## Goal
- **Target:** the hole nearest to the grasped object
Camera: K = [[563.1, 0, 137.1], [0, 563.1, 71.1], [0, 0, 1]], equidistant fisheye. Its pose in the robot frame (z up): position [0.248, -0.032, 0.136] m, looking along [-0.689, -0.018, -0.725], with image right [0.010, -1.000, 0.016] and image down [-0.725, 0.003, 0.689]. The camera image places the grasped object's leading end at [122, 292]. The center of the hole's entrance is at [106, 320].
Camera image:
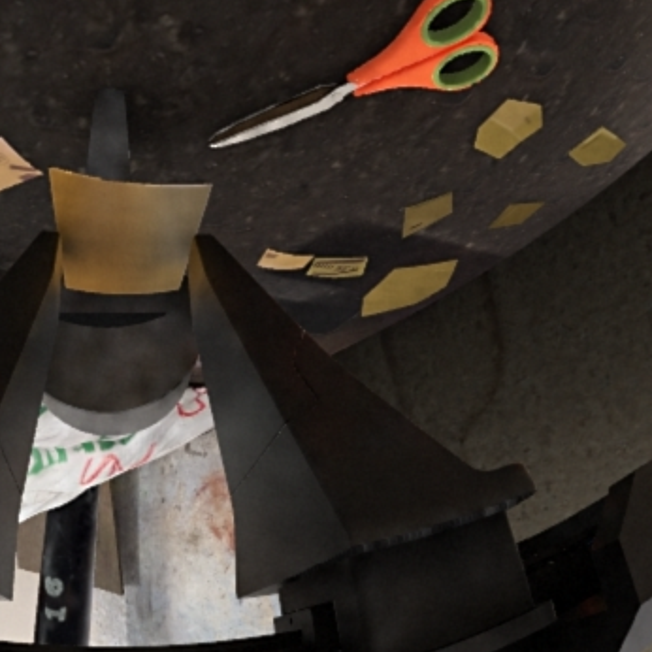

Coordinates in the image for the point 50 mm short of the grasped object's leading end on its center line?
[120, 172]
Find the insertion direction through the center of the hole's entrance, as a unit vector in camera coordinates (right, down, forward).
[-0.01, 0.72, 0.69]
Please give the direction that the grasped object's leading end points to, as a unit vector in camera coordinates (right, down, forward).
[-0.01, 0.73, 0.69]
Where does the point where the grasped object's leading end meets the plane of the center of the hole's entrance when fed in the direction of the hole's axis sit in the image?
[123, 306]
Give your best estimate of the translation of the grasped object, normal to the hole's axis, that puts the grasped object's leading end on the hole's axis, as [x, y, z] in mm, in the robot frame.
[0.0, 4.3, 3.9]
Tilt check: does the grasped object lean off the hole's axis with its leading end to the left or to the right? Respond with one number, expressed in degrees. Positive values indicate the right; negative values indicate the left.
0
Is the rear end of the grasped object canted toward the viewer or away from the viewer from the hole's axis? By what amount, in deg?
0 degrees
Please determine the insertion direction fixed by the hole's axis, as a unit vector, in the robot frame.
[-1.00, 0.00, 0.00]
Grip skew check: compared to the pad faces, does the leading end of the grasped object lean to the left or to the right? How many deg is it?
right, 3 degrees
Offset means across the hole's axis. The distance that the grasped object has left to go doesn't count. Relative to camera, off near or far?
Far
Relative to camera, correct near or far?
Near
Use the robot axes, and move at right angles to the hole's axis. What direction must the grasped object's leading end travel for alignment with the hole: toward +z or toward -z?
+z
